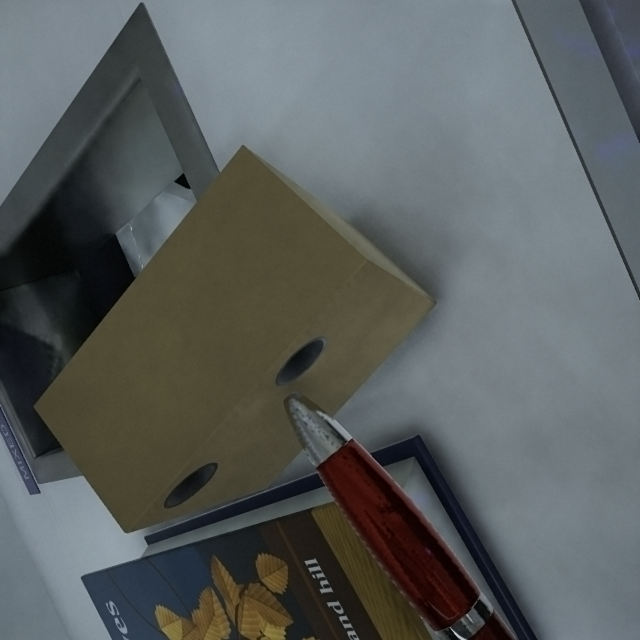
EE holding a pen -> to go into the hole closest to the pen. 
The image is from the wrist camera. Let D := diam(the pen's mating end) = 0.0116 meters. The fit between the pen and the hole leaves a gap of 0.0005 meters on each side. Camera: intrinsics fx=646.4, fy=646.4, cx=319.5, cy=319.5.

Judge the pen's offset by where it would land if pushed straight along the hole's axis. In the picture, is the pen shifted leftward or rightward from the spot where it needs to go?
It's shifted leftward.
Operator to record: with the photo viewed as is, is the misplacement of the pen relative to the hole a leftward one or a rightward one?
Leftward
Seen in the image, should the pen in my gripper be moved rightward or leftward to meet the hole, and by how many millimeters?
Rightward, 6.9 mm
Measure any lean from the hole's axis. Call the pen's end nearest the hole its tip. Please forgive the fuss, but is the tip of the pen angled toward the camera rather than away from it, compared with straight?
Yes
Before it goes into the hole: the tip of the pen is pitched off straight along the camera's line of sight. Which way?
Toward the lens
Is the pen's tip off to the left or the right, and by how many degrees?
The right, 5°
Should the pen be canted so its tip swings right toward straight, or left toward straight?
Left
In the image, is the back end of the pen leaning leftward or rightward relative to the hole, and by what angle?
Leftward, 5°
